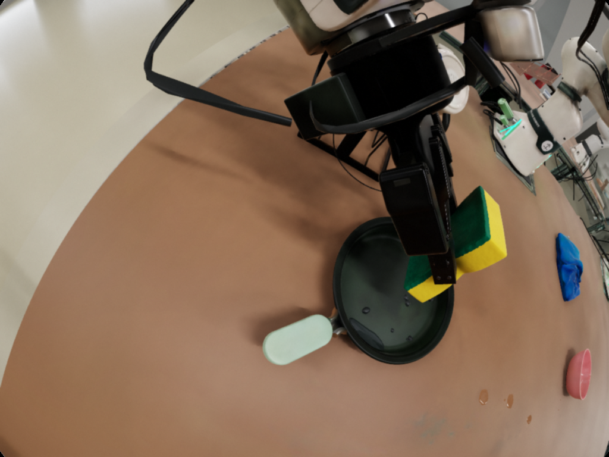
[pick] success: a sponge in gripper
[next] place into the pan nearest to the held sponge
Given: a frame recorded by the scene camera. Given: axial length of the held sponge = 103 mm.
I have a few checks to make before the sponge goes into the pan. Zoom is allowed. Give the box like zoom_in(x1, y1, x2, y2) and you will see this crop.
zoom_in(240, 100, 560, 420)
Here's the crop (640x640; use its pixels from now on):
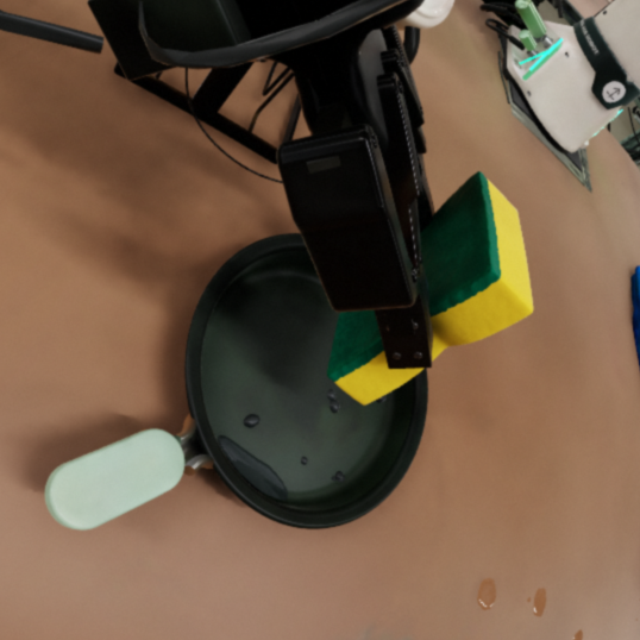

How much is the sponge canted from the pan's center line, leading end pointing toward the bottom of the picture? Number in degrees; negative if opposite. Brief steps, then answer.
Leading end at (355, 335)
50 mm back along its center line: (423, 290)
If it were straight, that would be at (421, 308)
The difference has a component of 17.1 px toward the top of the picture
At about 2.15 px/mm, that's 17.1 / 2.15 = 8.0 mm
Its back end leans asin(8.0 / 50) = 9° that way, so its leading end points toward the bottom of the picture
Answer: 9

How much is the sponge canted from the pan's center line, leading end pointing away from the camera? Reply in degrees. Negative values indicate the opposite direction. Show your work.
Leading end at (355, 335)
50 mm back along its center line: (423, 290)
If it were straight, that would be at (421, 308)
The difference has a component of 9.4 px further from the camera
At about 1.33 px/mm, that's 9.4 / 1.33 = 7.1 mm
Its back end leans asin(7.1 / 50) = 8° that way, so its leading end points nearer to the camera
Answer: -8

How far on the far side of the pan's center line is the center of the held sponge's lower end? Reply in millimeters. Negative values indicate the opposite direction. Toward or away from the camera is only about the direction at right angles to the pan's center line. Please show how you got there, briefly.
Leading end at (355, 335), pan at (326, 375)
Gap along the axis ≈ 18.7 mm
Pushed straight in, it lands at (334, 343)
Its miss has a component of 16.4 px further from the camera
Scale that way ≈ 1.4 px/mm
Offset = 16.4 / 1.4 = 11.7 mm
Answer: 11.7

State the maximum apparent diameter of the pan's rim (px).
276

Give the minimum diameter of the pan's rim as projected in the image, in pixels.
222

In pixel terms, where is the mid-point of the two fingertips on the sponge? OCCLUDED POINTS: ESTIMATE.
(420, 306)

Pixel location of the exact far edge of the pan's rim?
(415, 341)

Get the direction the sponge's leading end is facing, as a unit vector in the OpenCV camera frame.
[-0.36, 0.52, 0.78]

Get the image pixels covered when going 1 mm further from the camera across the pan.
1.4
